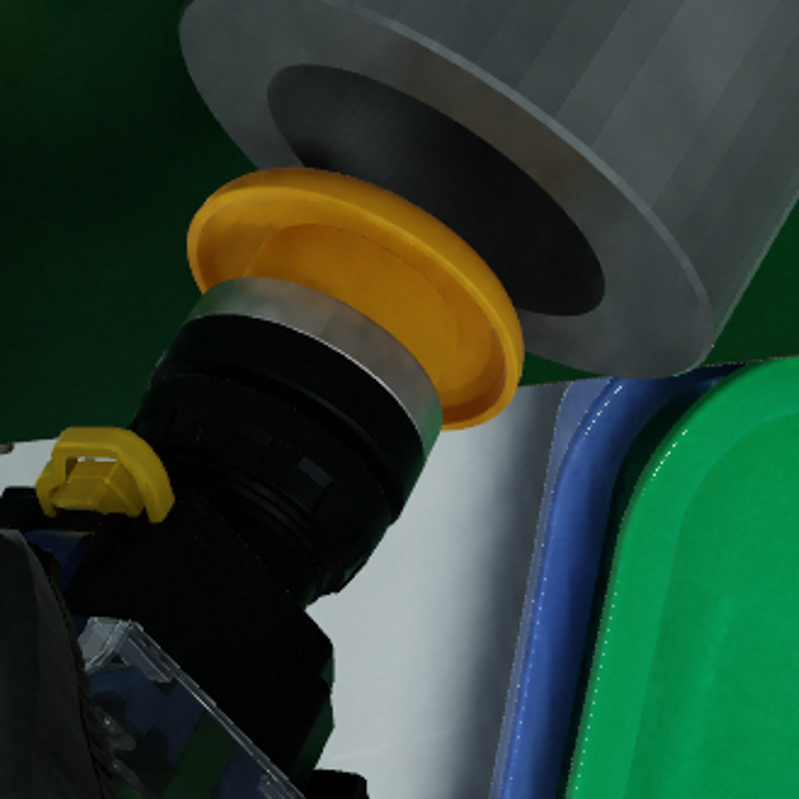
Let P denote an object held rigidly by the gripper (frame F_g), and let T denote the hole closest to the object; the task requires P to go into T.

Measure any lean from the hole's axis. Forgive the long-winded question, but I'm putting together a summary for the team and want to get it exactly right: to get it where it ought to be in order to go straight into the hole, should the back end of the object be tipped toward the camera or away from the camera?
Away
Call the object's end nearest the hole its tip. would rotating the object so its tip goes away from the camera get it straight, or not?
no
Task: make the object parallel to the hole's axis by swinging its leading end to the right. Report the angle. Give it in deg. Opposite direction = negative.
5
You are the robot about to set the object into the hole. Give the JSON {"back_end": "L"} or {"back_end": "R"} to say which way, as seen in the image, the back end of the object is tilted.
{"back_end": "R"}
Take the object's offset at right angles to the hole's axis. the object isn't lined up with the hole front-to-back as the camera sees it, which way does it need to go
forward, toward the camera
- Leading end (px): (368, 274)
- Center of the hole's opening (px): (431, 195)
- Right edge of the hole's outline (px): (596, 307)
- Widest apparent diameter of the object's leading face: 332 px
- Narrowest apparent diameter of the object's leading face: 178 px
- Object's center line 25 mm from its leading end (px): (263, 466)
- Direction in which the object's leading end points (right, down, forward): [0.39, -0.67, 0.63]
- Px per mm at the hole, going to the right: 10.2
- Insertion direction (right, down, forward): [0.53, -0.74, 0.41]
